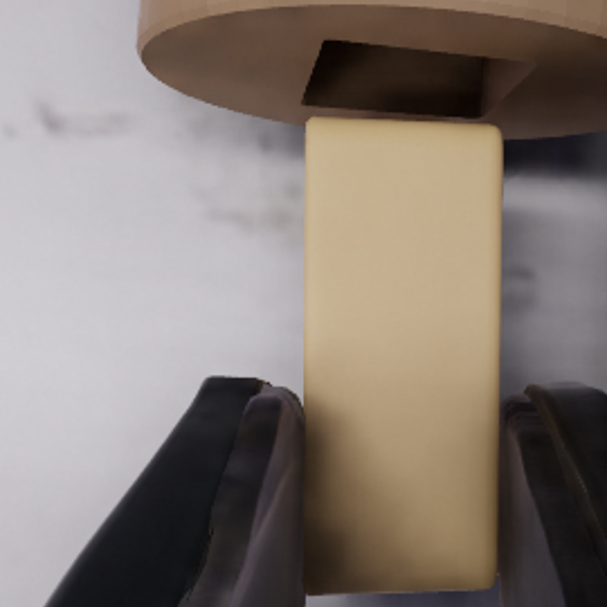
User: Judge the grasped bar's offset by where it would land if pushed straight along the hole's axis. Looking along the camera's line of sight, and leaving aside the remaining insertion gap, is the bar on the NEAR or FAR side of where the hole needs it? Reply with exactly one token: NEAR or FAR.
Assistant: FAR
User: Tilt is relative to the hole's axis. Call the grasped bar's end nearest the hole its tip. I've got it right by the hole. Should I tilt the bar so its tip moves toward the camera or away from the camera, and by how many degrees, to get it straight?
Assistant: Tip away from the camera, 2.3°
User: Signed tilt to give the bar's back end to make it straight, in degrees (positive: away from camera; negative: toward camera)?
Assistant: -2.3°
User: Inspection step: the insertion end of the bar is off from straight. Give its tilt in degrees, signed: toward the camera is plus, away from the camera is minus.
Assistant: 2.3°
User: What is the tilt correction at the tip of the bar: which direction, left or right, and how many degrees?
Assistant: Right, 3.9°
